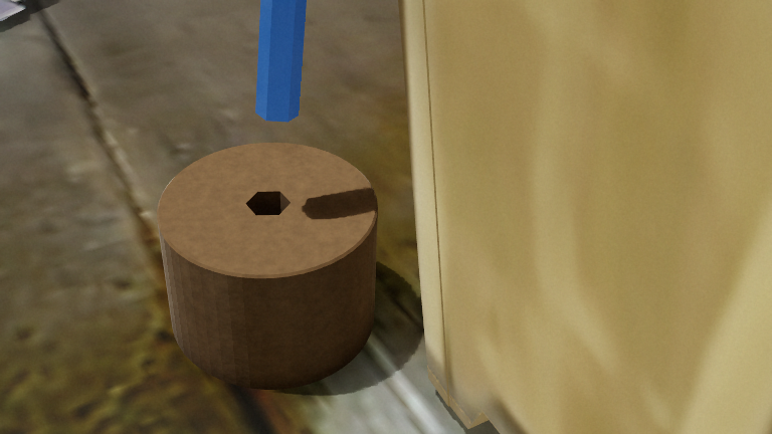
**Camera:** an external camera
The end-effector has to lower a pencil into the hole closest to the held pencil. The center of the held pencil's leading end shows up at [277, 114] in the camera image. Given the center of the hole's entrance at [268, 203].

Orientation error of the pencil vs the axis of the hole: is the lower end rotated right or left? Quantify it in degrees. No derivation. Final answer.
Left, 5.3 degrees

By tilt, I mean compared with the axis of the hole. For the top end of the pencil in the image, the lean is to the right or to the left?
right

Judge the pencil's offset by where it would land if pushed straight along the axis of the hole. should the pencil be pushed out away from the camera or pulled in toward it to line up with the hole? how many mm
pushed out away from the camera, 1.1 mm

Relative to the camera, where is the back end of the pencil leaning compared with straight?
Away from the camera

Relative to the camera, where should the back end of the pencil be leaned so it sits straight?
Toward the camera
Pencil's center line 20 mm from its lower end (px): [282, 25]
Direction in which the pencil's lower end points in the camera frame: [-0.10, 0.88, 0.47]
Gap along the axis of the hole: 25.3 mm
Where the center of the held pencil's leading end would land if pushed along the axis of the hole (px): [281, 205]
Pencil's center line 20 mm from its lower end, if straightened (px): [273, 31]
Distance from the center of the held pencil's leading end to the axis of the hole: 3.1 mm
